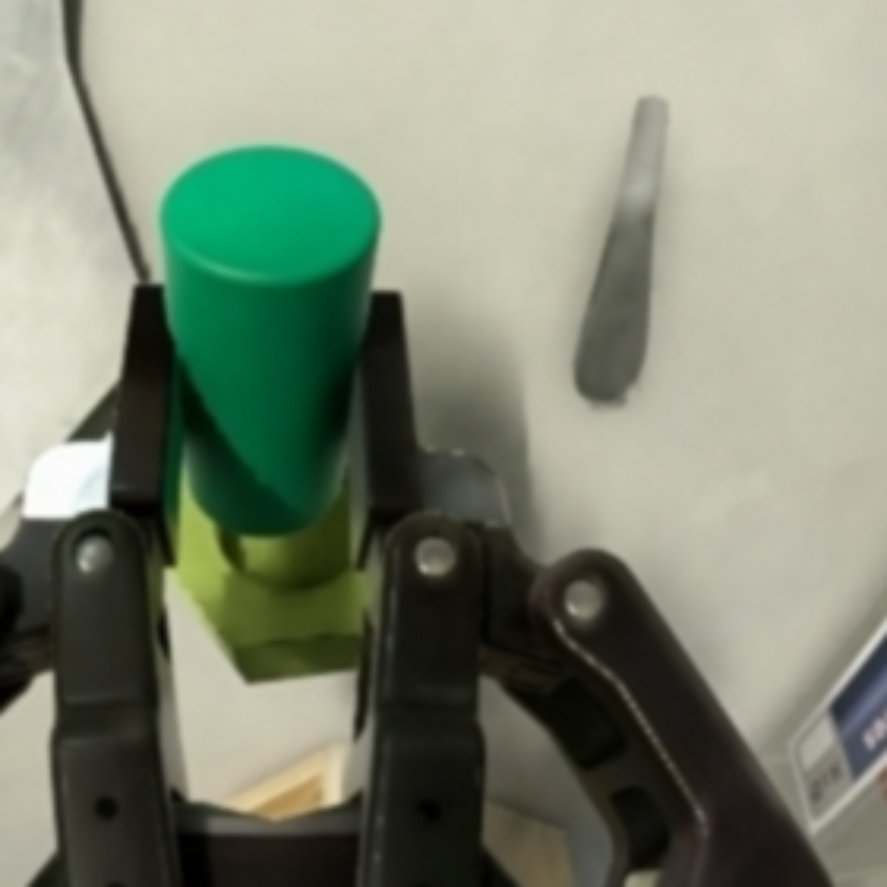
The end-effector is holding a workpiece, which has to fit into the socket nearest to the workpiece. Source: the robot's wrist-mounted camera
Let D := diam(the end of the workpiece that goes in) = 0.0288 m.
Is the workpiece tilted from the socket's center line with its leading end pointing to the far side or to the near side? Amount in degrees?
4° to the near side
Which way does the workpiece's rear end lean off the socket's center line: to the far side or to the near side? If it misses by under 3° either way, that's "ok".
Far side
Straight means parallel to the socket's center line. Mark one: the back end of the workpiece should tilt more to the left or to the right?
left
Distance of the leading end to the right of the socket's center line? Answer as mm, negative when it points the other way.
-4
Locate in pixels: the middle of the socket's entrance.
[292, 516]
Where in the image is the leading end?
[263, 472]
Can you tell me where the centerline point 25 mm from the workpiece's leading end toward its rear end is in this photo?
[265, 386]
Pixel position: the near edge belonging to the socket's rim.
[305, 590]
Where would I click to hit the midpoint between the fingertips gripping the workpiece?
[266, 326]
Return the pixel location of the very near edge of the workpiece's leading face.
[275, 541]
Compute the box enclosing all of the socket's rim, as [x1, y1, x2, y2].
[213, 448, 372, 591]
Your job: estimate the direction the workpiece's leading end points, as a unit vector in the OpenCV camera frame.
[-0.09, 0.62, 0.78]
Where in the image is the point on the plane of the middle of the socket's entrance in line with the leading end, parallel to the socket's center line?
[273, 524]
